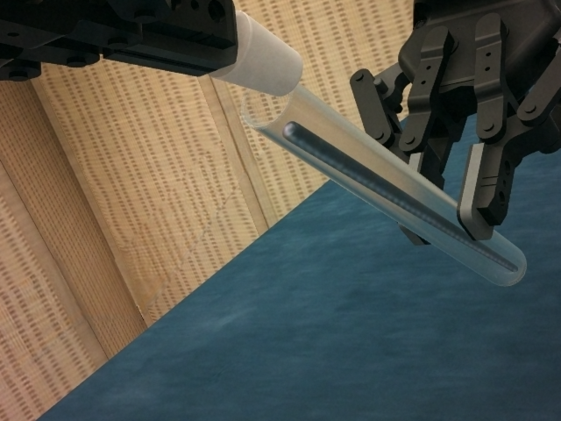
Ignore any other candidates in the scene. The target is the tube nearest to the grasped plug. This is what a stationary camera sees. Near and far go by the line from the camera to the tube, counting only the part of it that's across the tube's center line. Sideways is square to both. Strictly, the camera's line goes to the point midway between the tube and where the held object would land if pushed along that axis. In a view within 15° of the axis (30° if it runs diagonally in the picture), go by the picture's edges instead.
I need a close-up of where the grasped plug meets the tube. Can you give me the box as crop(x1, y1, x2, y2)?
crop(200, 0, 370, 170)
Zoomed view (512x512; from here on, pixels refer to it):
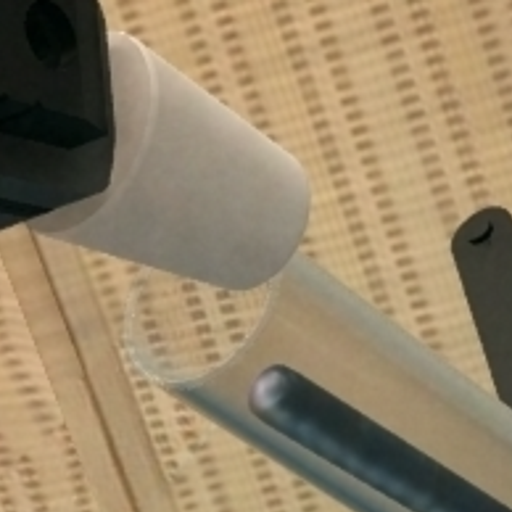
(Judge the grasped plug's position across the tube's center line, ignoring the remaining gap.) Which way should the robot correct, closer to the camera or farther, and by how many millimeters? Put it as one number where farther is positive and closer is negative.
+7.0 mm
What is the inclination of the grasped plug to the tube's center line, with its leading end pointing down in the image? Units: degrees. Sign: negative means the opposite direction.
-8
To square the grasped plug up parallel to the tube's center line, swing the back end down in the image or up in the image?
Up
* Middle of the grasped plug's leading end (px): [260, 223]
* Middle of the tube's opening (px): [197, 296]
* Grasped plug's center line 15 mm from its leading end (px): [156, 171]
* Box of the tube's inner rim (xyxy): [129, 218, 268, 376]
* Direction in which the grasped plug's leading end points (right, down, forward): [0.69, 0.23, 0.69]
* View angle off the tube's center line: 48 degrees
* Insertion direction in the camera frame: [0.59, 0.34, 0.73]
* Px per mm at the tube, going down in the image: 9.4
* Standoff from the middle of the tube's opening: 5.4 mm
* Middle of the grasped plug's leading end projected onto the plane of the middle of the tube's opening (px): [290, 246]
